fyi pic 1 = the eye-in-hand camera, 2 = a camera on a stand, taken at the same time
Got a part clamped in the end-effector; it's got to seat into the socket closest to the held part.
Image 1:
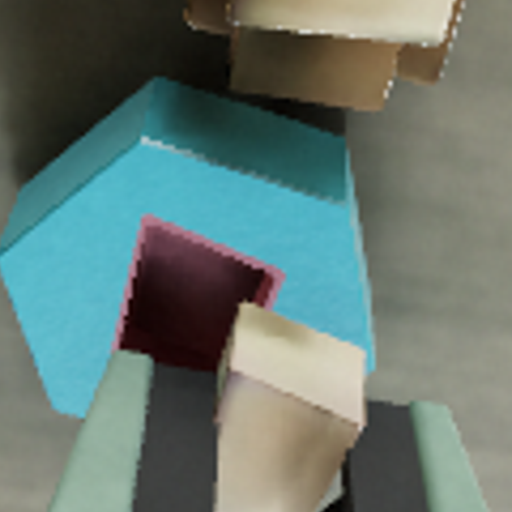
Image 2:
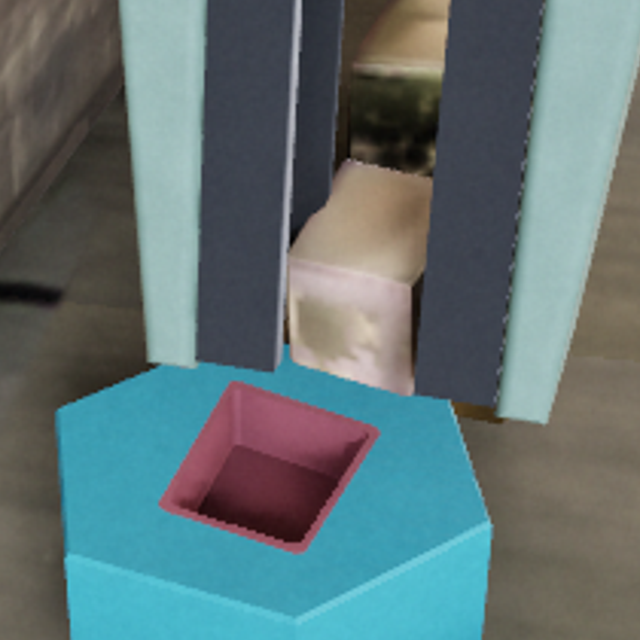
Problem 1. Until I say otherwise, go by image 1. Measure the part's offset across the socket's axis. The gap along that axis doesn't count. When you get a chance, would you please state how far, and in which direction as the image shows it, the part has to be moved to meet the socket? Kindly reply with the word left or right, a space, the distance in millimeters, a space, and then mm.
left 10.7 mm
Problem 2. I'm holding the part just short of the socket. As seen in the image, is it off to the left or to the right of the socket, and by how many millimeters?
To the right, 10.7 mm
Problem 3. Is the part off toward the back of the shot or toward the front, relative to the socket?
Toward the front
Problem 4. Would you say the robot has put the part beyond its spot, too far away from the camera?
No
